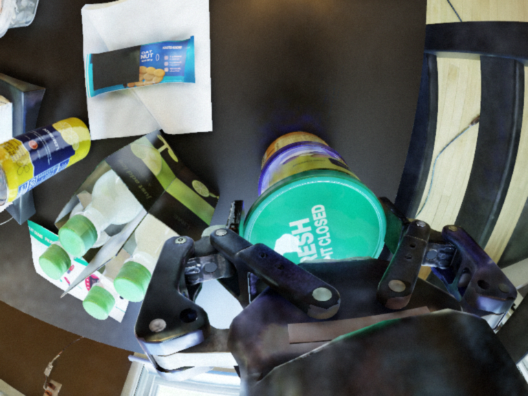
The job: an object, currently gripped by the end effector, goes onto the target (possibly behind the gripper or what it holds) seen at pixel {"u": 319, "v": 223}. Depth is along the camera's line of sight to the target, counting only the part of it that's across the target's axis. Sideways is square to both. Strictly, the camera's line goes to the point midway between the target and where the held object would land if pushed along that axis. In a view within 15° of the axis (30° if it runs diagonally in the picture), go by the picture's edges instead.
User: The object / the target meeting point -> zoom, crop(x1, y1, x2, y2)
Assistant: crop(200, 100, 430, 330)
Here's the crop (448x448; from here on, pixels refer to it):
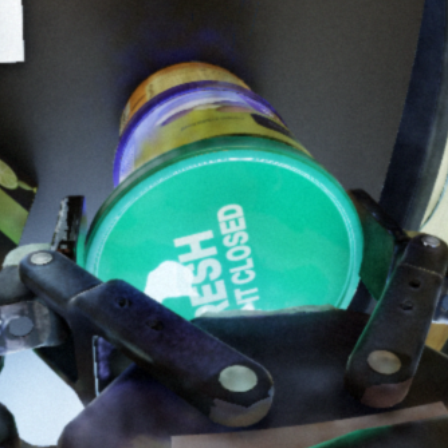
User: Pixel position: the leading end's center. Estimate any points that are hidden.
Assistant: [224, 271]
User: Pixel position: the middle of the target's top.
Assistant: [232, 241]
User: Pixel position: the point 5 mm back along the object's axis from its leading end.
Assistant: [227, 280]
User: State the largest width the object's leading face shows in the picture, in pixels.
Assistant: 280 px
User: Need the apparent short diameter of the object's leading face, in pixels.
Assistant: 229 px
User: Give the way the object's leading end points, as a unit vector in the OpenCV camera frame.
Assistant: [0.00, -0.43, 0.90]
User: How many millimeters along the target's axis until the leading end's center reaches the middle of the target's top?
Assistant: 27.1 mm
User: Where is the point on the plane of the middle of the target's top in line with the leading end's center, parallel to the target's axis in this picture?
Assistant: [212, 228]
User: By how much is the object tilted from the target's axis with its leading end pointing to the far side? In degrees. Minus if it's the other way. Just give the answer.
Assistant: 0
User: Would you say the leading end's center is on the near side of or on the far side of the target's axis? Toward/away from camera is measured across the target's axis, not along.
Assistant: near side
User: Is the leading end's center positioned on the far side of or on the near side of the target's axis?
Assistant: near side
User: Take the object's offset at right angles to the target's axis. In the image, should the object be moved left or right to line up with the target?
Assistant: Right
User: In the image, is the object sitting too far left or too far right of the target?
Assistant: Left
